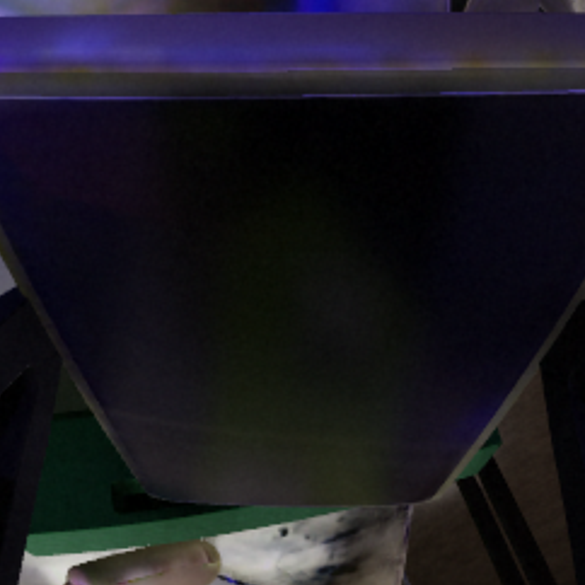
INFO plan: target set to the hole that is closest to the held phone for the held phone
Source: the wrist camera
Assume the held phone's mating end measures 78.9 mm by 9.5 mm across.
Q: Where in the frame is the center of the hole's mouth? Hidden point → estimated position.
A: (252, 476)
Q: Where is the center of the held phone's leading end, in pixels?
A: (293, 492)
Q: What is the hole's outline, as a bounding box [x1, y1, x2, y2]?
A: [109, 430, 395, 514]
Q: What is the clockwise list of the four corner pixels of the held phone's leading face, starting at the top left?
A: (168, 471), (419, 475), (420, 506), (164, 502)
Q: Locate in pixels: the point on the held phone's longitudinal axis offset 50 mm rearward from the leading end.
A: (297, 438)
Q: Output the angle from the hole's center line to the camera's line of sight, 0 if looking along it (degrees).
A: 15°
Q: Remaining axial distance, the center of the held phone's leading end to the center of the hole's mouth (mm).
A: Hard to tell at this size: about 0 to 14 mm. A closer look would help.
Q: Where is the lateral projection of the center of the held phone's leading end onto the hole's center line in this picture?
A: (252, 476)
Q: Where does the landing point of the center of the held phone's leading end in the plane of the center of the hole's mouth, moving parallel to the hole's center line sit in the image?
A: (293, 492)
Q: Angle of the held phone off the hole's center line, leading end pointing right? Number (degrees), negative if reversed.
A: -1
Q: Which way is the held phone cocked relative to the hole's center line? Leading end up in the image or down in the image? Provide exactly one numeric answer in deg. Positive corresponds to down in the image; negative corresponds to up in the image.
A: 1
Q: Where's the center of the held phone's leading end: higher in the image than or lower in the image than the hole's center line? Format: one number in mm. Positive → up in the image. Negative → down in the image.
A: -5.0
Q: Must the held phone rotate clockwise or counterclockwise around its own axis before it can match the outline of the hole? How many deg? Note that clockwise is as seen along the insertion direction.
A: Counterclockwise, 14°
